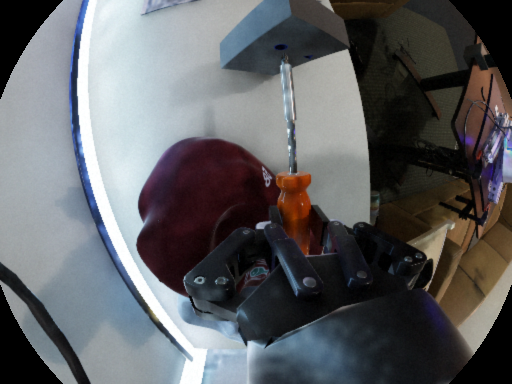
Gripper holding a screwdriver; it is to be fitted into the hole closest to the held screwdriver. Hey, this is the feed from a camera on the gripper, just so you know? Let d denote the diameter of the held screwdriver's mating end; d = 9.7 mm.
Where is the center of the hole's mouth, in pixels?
(281, 47)

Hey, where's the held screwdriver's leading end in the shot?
(284, 53)

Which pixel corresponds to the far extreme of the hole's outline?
(281, 49)

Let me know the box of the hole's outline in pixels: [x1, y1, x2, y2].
[274, 44, 287, 49]

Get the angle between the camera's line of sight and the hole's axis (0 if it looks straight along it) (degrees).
62°

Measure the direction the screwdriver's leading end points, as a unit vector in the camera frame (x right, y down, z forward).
[-0.08, -0.96, -0.28]

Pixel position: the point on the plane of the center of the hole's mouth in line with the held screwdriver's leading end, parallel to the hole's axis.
(283, 46)

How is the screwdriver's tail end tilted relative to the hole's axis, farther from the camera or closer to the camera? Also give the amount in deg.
0°

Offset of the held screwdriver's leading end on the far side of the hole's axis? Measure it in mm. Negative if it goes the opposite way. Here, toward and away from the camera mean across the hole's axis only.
-1.9

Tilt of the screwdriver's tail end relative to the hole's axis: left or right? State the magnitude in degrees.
0°
